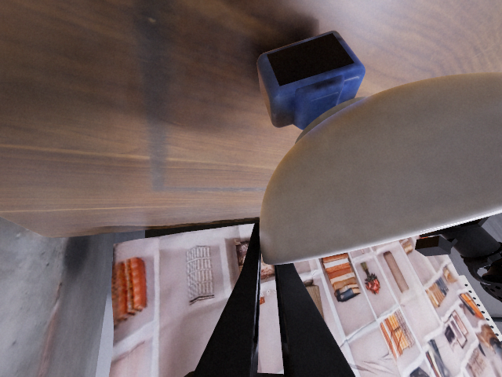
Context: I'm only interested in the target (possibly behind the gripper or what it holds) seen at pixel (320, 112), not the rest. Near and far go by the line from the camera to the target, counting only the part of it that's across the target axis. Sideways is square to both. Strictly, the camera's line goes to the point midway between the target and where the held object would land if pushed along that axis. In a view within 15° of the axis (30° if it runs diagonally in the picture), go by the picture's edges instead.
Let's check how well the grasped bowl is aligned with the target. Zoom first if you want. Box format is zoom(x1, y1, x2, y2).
zoom(200, 40, 420, 260)
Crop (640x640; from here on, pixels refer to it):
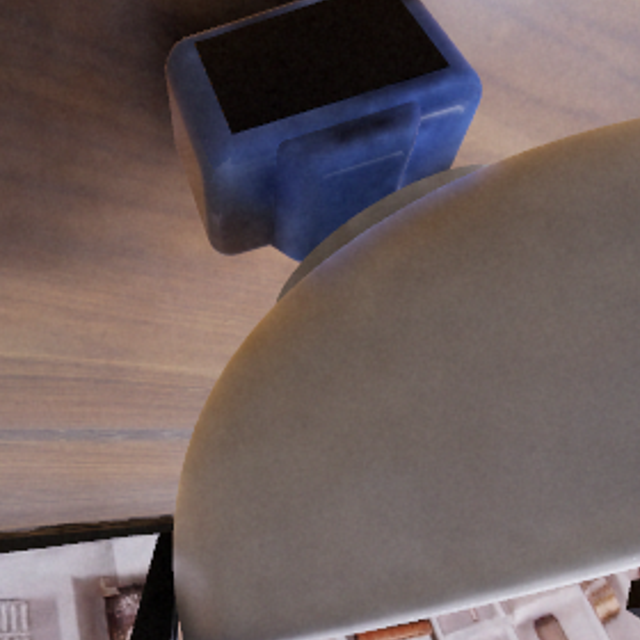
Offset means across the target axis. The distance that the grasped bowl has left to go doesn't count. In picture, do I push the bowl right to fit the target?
No
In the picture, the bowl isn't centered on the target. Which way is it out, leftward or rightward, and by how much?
Rightward, 0.8 mm
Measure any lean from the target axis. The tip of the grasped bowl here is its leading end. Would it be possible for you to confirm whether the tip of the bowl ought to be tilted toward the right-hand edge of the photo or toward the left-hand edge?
It ought to be tilted toward the right-hand edge.
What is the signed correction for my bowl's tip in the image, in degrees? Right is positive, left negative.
2°
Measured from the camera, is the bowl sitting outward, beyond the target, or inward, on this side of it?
Outward
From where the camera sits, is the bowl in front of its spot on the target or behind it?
behind
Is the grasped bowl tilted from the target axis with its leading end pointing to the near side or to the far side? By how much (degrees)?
Near side, 7 degrees
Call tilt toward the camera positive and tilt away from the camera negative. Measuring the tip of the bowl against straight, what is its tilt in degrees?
+7°
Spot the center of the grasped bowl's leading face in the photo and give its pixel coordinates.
(386, 267)
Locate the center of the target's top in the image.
(352, 212)
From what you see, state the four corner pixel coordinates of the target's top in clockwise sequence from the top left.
(314, 173), (417, 141), (382, 243), (301, 267)
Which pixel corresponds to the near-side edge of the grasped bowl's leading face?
(358, 213)
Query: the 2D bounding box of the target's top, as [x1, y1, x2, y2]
[301, 141, 417, 267]
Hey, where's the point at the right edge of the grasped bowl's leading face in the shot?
(517, 187)
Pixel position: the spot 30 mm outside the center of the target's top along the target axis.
(405, 310)
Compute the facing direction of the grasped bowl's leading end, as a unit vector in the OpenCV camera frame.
[-0.30, -0.89, 0.33]
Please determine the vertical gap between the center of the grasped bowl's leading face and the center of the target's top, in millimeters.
15.1 mm
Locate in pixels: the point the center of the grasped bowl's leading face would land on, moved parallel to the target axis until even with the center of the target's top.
(361, 221)
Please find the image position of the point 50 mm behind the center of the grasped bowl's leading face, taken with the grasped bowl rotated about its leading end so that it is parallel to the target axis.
(491, 461)
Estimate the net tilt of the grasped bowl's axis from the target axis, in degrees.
7 degrees
